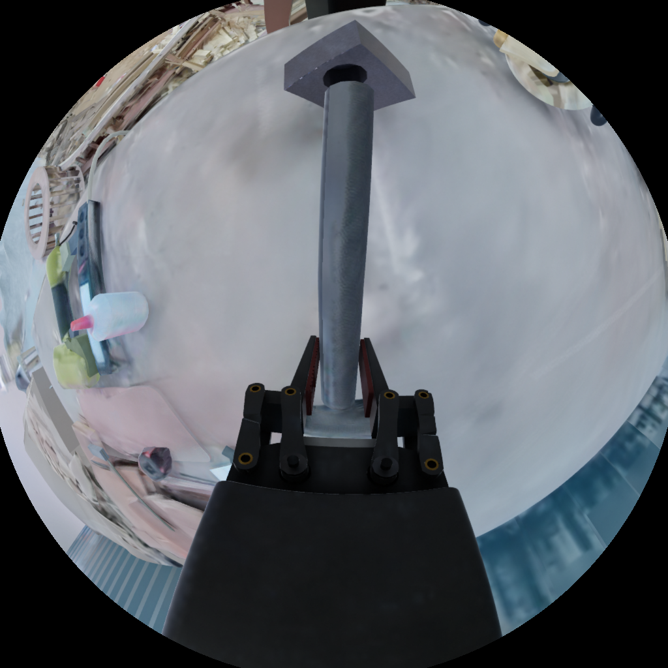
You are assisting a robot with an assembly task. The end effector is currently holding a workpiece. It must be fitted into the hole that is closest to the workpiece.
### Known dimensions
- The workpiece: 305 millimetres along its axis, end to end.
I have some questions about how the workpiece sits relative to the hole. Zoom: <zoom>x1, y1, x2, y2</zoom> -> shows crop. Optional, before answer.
<zoom>220, 0, 530, 310</zoom>
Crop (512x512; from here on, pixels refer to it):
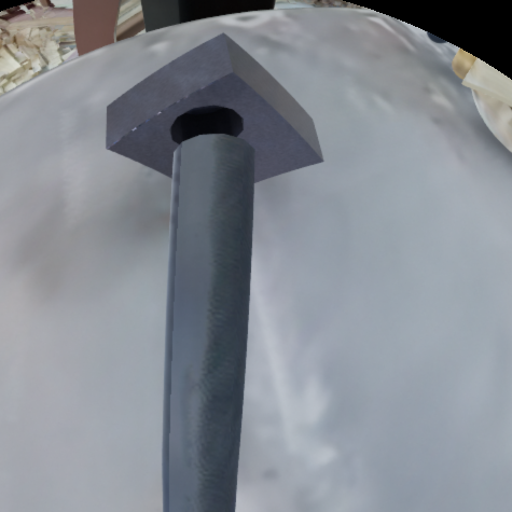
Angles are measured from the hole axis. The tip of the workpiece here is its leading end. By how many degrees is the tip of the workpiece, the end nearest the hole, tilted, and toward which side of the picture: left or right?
6.2° to the right
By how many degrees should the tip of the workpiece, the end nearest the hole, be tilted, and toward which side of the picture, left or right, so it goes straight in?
6.2° to the left
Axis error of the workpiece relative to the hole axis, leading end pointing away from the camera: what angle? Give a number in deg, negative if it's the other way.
-6.2
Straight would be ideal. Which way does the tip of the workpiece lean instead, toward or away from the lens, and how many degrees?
Toward the lens, 6.2°
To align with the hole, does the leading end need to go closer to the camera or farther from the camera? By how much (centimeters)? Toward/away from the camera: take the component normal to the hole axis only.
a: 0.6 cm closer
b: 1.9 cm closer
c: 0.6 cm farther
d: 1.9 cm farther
d
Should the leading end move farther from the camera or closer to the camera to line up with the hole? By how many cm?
farther, 1.9 cm
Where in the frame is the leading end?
[214, 153]
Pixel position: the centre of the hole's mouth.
[206, 128]
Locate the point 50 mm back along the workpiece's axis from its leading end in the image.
[211, 243]
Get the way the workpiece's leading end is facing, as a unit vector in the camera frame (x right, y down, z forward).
[0.03, -0.91, -0.41]
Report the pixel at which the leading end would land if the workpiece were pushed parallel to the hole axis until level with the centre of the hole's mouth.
[207, 106]
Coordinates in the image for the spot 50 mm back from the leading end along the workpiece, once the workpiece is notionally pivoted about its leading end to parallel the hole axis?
[223, 238]
